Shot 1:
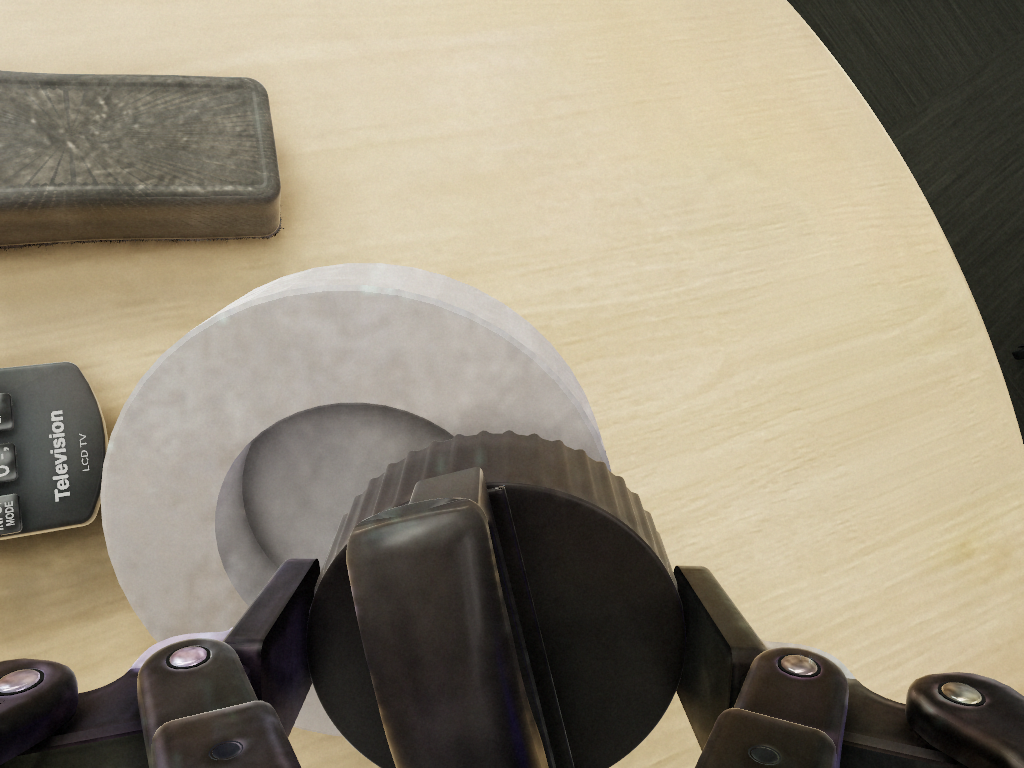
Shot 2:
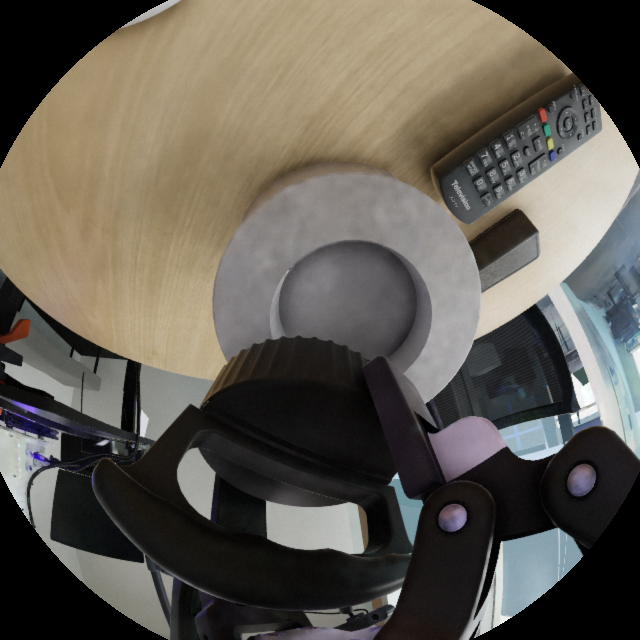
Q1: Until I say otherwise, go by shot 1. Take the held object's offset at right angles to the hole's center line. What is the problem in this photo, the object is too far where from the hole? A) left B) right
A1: B
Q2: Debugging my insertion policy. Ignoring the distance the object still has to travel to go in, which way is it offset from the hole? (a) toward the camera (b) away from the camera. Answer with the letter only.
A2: a
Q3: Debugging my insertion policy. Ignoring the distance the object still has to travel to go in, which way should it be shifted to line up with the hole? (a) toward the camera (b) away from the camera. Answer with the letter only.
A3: b
